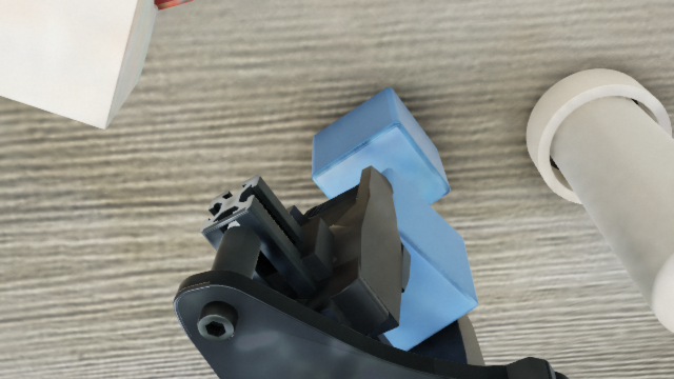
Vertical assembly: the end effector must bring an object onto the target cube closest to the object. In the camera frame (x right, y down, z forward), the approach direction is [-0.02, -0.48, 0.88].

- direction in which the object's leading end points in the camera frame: [0.02, -0.51, 0.86]
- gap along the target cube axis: 26.9 mm
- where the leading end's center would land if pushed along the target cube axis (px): (376, 186)
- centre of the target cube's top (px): (381, 185)
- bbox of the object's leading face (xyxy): [301, 163, 465, 299]
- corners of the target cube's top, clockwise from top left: (309, 177), (398, 118), (453, 192), (367, 245)
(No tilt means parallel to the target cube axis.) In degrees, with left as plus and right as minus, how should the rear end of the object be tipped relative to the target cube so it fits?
-3°
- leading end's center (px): (383, 235)
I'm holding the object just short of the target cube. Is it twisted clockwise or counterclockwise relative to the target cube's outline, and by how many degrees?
Counterclockwise, 6 degrees.
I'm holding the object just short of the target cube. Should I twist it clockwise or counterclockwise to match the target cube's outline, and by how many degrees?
Clockwise, 6 degrees.
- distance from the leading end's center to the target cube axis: 1.7 mm
